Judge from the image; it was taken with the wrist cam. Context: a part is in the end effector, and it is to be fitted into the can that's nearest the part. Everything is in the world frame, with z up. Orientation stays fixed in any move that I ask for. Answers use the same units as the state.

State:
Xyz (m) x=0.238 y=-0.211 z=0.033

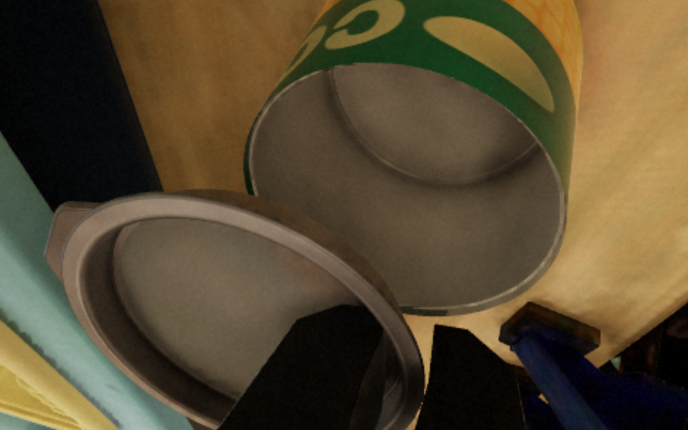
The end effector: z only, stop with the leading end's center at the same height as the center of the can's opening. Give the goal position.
x=0.238 y=-0.211 z=0.003

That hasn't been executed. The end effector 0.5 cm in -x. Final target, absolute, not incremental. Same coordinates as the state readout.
x=0.233 y=-0.211 z=0.033
